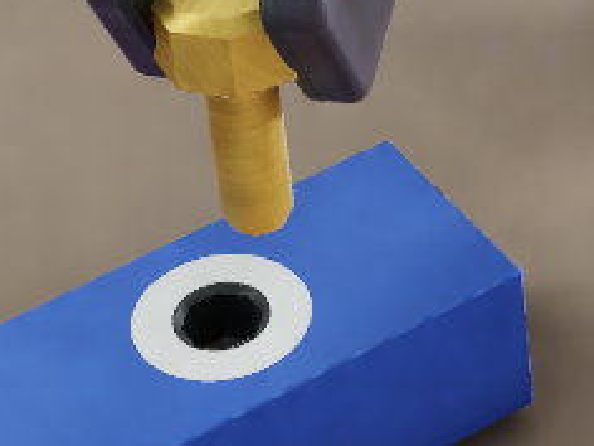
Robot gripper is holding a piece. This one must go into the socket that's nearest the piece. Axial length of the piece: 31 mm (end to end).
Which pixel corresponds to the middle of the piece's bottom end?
(259, 220)

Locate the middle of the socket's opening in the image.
(221, 316)

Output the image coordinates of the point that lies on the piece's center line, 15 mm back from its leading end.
(244, 107)

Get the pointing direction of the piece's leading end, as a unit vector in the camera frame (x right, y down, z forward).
[0.07, 0.80, 0.60]

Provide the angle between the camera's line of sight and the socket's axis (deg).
47

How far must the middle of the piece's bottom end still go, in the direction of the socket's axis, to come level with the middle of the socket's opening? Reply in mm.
19.4 mm

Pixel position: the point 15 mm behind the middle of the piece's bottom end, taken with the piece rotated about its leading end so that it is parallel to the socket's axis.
(241, 115)

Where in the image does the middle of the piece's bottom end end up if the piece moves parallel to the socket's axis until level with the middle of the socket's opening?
(280, 346)

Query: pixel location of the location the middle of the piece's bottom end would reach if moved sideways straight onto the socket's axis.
(198, 190)

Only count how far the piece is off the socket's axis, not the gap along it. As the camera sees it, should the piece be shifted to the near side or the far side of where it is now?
the far side

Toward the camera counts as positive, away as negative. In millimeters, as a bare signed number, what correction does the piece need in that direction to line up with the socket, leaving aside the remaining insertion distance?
-6.6

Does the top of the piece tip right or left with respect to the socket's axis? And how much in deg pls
2° right

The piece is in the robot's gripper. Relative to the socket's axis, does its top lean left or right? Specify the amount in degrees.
2° right

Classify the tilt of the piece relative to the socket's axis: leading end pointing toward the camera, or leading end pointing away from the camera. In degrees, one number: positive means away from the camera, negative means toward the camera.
-5

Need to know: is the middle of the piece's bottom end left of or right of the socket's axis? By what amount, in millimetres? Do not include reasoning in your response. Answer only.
6.0 mm right

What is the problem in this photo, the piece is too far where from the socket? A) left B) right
B

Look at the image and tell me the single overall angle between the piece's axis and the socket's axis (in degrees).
5
